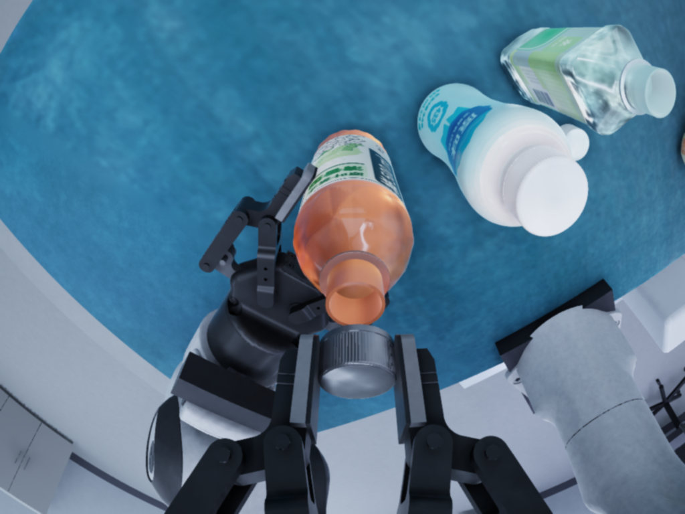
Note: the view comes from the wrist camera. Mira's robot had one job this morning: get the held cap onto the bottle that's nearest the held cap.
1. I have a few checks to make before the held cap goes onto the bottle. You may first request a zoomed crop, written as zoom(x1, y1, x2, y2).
zoom(260, 230, 440, 410)
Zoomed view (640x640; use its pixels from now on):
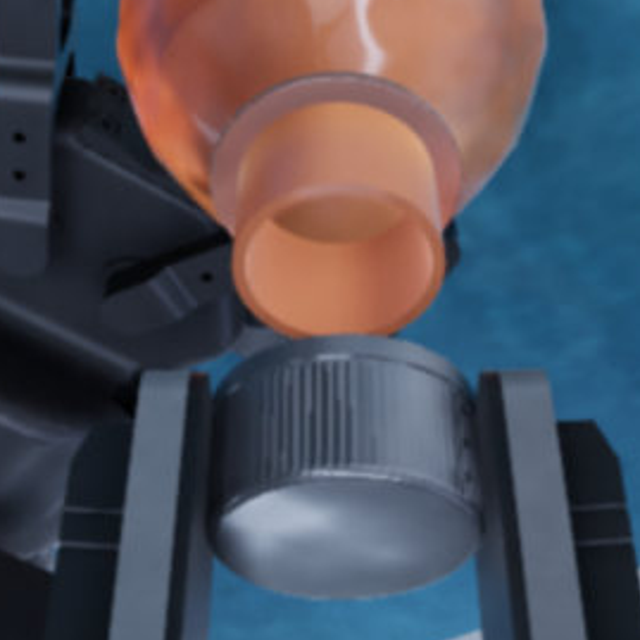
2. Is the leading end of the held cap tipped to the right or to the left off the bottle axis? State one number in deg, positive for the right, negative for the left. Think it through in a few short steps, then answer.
Leading end at [343, 412]
10 mm back along its center line: [344, 487]
If it were straight, that would be at [345, 479]
The difference has a component of 1.3 px to the left
At about 9.28 px/mm, that's 1.3 / 9.28 = 0.1 mm
Its back end leans asin(0.1 / 10) = 1° that way, so its leading end points to the right
Answer: 1
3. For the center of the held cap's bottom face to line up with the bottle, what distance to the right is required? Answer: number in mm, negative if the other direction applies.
0.0
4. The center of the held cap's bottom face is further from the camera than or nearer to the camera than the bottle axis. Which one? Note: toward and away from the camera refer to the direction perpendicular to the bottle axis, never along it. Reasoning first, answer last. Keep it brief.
Leading end at [343, 412], bottle at [338, 268]
Gap along the axis ≈ 14.4 mm
Pushed straight on, it lands at [341, 326]
Its miss has a component of 57.7 px further from the camera
Scale that way ≈ 6.22 px/mm
Offset = 57.7 / 6.22 = 9.3 mm
Answer: Further
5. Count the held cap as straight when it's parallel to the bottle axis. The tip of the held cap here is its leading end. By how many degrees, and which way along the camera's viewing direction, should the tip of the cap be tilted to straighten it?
9° away from the camera
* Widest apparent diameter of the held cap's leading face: 263 px
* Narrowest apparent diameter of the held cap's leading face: 147 px
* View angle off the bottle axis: 40°
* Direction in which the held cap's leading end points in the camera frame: [0.01, -0.66, 0.75]
